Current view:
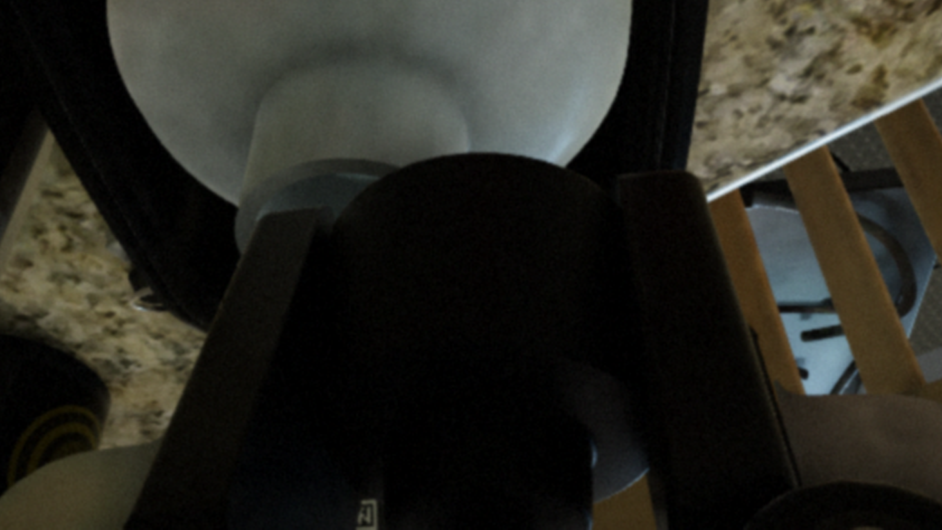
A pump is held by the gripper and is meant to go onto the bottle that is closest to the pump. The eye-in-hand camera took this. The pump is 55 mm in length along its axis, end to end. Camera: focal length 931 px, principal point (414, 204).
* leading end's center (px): (479, 258)
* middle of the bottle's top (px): (351, 242)
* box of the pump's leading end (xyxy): [328, 148, 634, 345]
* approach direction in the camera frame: [0.02, -0.74, 0.67]
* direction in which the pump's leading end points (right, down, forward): [0.03, -0.73, 0.69]
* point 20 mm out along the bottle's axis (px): (336, 416)
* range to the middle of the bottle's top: 9.6 cm
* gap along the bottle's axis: 7.3 mm
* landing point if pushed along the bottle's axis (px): (478, 200)

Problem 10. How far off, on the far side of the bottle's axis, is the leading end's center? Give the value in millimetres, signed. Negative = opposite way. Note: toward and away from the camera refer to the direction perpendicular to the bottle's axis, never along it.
-7.1

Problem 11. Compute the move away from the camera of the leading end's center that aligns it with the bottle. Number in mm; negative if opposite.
+7.1

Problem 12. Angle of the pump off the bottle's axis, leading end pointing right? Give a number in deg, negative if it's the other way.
0
